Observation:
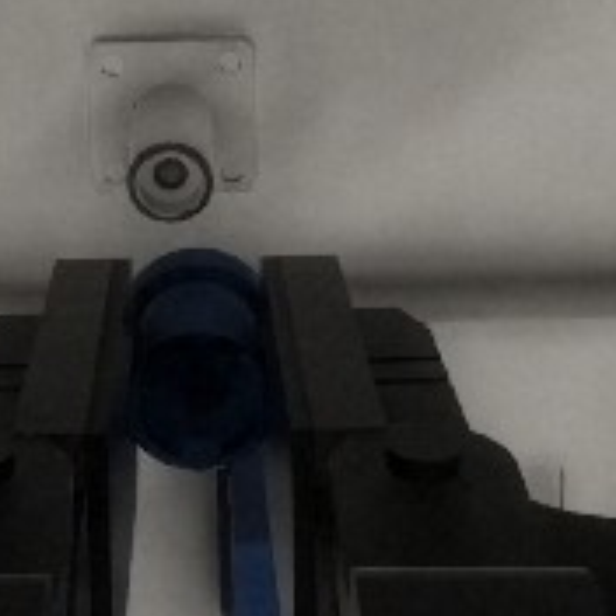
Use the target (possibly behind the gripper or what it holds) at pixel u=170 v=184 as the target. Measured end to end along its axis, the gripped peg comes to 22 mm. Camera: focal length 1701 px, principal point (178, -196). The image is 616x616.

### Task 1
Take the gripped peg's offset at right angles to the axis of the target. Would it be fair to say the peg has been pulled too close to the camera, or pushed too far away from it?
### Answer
pushed
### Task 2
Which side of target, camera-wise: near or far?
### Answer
Far.
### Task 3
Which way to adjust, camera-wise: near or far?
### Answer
Near.
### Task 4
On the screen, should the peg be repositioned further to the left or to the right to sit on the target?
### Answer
It should be repositioned further to the left.
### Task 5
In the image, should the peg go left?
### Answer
Yes
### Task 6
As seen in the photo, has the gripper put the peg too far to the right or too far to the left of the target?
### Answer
It has put it too far to the right.
